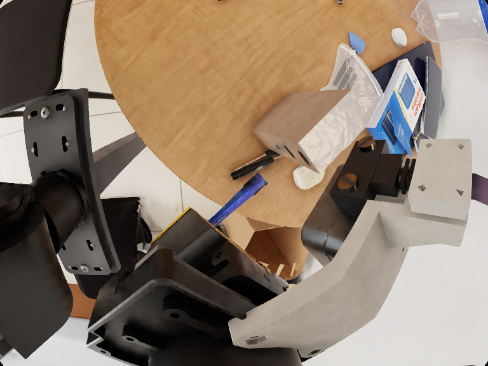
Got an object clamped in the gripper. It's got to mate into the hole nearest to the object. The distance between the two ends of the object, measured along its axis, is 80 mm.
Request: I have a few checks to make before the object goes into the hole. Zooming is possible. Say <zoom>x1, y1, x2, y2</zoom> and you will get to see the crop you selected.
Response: <zoom>210, 120, 320, 230</zoom>
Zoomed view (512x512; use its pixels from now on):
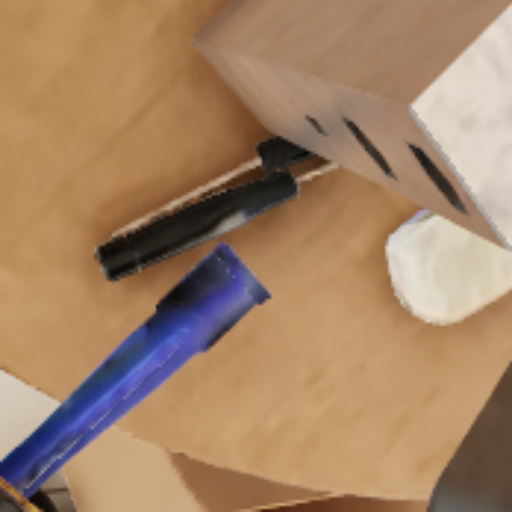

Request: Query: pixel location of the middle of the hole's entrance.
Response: (370, 149)

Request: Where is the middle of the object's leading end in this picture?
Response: (248, 268)

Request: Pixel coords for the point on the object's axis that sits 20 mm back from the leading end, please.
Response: (149, 359)

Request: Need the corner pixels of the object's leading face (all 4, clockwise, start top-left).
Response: (222, 239), (229, 245), (273, 296), (265, 290)

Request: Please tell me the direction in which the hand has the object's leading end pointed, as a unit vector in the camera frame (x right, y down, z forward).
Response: [0.74, -0.68, -0.03]

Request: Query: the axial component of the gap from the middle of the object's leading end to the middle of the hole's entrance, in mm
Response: 27.5

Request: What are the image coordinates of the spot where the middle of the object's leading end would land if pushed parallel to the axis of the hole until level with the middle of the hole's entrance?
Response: (376, 140)

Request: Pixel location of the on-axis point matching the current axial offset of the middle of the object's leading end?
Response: (248, 271)

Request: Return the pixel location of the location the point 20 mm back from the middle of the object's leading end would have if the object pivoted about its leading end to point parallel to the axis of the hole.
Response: (152, 362)

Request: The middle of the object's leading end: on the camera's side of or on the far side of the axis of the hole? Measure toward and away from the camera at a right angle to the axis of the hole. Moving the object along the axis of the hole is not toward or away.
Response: camera's side

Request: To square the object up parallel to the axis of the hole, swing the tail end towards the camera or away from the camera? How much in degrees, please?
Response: 1° away

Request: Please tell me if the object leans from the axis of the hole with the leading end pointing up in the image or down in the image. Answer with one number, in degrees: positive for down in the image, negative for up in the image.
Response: 2

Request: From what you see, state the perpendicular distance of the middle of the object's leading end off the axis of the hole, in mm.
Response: 7.2
